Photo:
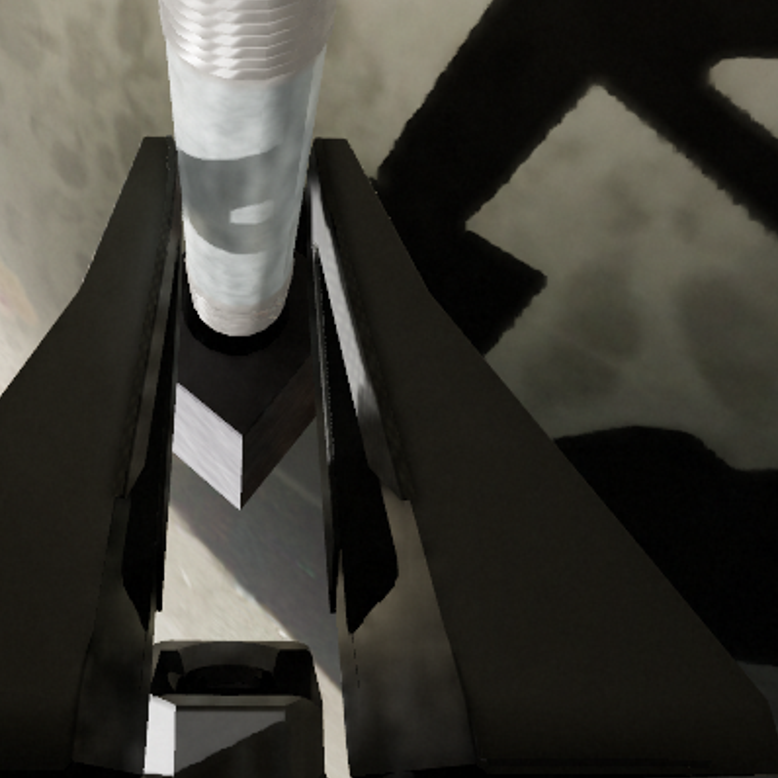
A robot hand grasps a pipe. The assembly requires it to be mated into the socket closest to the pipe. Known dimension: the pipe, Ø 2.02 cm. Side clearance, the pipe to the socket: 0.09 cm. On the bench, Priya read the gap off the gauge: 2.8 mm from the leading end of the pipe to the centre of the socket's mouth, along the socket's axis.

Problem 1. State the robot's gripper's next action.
Swing the pipe's tail end 6.3° farther from the camera, pivoting on its leading end. Move the pipe 0.16 cm closer to the camera. Then push it straight in.
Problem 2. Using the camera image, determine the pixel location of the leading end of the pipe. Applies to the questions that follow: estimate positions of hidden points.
(238, 289)
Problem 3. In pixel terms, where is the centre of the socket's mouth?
(235, 303)
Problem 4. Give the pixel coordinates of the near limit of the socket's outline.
(235, 355)
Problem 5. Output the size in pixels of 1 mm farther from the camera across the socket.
4.5
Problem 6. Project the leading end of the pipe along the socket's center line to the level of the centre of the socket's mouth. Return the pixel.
(238, 296)
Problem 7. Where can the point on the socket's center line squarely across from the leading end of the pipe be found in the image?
(235, 297)
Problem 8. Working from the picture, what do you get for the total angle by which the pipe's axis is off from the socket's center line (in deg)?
6.3°
